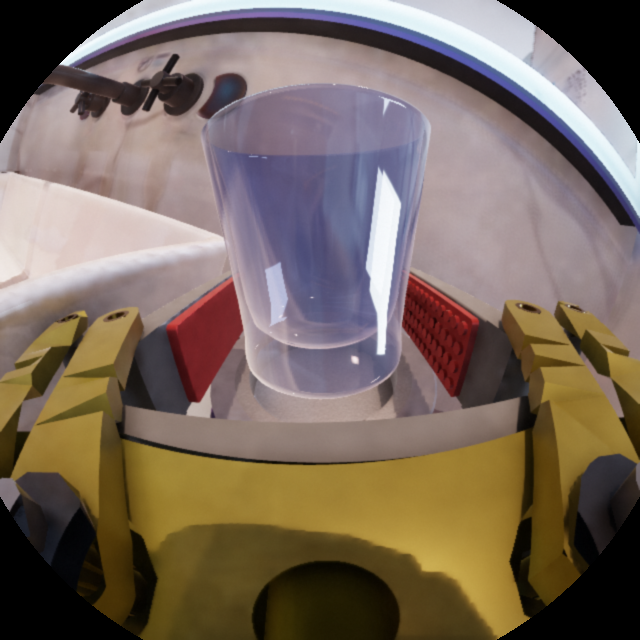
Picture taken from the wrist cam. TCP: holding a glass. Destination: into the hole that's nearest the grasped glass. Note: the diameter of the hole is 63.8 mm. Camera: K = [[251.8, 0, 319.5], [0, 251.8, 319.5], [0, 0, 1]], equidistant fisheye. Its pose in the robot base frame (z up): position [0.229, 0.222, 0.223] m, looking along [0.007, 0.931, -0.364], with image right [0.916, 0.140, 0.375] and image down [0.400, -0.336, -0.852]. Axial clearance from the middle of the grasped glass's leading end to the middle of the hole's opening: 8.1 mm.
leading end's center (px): [323, 350]
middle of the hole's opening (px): [323, 367]
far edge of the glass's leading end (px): [322, 319]
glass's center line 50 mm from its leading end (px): [319, 225]
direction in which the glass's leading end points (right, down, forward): [0.03, 0.91, 0.42]
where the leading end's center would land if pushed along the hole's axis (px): [323, 365]
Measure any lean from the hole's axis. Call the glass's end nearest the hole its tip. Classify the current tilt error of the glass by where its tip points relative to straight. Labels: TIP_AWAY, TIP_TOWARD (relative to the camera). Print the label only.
TIP_TOWARD
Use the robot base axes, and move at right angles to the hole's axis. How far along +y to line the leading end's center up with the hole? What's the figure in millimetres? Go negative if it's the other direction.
-1.2
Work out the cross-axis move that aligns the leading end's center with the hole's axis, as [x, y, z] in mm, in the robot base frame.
[0.0, -1.2, -0.3]
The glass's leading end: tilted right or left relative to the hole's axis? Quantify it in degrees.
right, 0.2°
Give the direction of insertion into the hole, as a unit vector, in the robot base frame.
[0.37, 0.20, -0.91]
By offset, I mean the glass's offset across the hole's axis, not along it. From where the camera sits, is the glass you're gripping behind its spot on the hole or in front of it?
Behind
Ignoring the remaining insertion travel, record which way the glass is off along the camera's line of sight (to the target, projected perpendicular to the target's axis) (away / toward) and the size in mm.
Away, 1.2 mm
